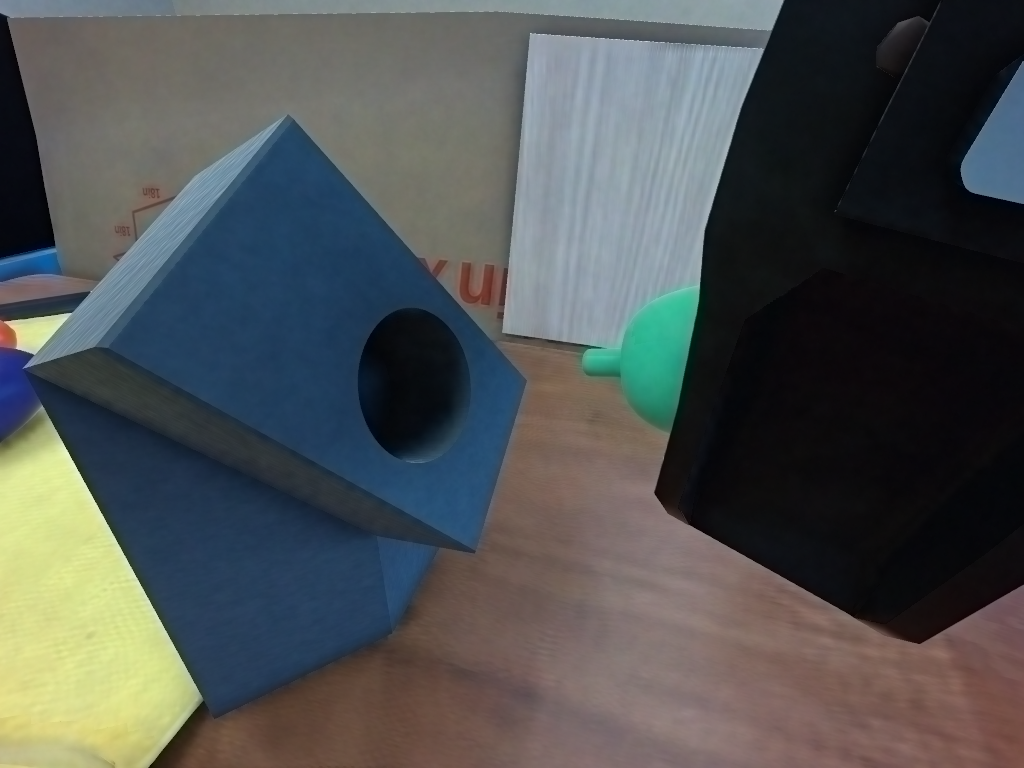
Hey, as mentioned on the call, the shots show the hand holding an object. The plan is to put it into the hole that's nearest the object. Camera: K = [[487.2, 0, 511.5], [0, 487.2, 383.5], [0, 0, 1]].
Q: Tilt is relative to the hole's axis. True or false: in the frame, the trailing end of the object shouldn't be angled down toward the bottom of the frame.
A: True

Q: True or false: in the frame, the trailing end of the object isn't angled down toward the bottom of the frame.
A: False

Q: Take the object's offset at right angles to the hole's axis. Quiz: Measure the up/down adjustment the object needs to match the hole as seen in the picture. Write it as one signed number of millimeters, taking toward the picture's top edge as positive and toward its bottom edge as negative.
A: -1.4 mm

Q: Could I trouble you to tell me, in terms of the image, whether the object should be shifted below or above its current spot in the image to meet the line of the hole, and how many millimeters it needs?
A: Below, 1.4 mm

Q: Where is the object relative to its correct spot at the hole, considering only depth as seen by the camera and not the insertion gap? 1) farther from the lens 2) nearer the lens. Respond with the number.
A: 1

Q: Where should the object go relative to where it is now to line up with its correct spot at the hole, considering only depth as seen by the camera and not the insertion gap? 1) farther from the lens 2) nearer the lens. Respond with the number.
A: 2

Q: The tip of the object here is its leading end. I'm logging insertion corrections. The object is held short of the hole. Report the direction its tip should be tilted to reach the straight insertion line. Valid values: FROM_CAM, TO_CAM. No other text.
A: FROM_CAM

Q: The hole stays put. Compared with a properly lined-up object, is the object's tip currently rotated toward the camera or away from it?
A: The tip is rotated 6.1° toward the camera.

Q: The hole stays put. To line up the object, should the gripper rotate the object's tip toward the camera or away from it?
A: Rotate the tip 6.1° away from the camera.
